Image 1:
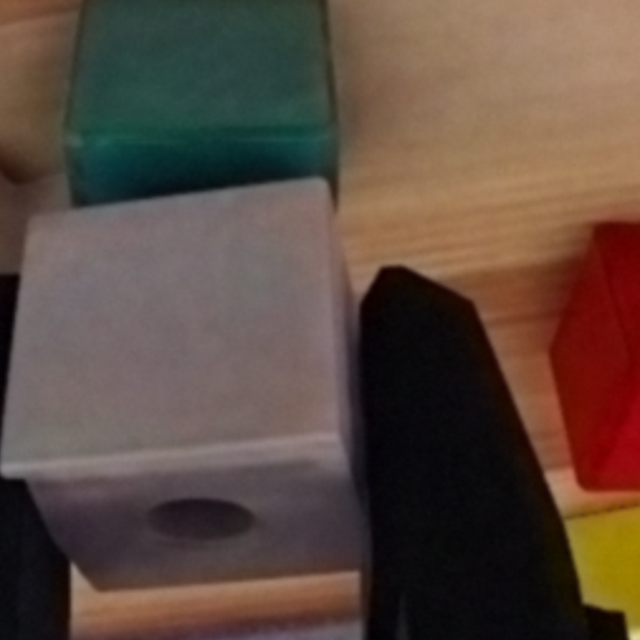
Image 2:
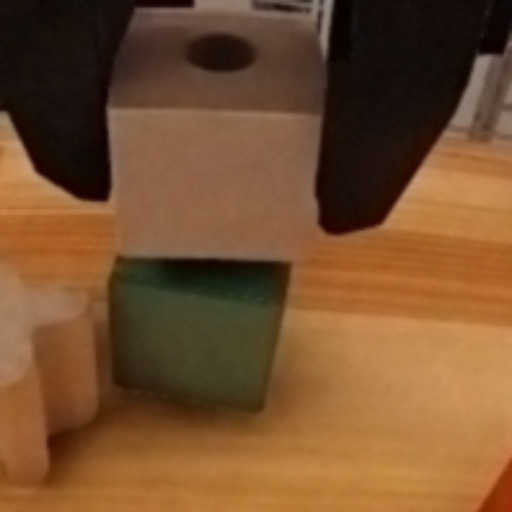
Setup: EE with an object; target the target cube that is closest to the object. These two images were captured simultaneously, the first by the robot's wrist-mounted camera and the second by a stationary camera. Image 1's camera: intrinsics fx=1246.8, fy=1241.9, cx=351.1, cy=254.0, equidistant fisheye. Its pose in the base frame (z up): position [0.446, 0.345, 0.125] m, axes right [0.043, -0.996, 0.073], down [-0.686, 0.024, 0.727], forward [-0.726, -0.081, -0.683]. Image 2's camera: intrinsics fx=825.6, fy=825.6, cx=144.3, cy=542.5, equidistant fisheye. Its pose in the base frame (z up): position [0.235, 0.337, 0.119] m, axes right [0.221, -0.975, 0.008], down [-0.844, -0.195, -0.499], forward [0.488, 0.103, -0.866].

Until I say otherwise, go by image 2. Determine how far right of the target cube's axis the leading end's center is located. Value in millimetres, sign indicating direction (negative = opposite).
+0.2
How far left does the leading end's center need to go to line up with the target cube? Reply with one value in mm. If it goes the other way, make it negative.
+0.2
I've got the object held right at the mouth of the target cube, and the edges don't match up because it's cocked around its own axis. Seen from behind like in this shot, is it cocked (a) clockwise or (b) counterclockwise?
b
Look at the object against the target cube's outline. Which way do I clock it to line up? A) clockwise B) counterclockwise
A
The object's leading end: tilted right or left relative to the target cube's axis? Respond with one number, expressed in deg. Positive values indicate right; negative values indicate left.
+1
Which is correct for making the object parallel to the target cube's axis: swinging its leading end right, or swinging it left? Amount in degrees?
left, 1°
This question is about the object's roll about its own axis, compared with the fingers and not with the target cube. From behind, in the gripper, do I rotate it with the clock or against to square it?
with
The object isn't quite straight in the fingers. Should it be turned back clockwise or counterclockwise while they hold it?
It should be turned back clockwise, 9 degrees.
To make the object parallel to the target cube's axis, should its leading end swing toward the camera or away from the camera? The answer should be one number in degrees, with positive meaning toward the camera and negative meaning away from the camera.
+6
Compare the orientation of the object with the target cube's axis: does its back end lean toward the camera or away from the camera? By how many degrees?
toward, 6°
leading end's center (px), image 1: (205, 277)
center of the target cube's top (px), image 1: (204, 235)
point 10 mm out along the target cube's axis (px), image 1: (204, 303)
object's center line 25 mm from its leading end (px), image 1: (202, 490)
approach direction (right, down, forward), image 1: [-0.07, -0.73, 0.68]
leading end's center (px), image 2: (214, 199)
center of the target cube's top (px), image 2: (209, 234)
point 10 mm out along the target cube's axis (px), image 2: (213, 188)
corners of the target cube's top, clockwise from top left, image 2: (146, 176), (300, 201), (283, 305), (106, 276)
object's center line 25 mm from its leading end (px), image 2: (219, 77)
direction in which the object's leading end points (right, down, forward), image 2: [0.03, 0.41, 0.91]
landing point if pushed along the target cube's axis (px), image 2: (211, 232)
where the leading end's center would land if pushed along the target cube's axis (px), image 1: (205, 229)
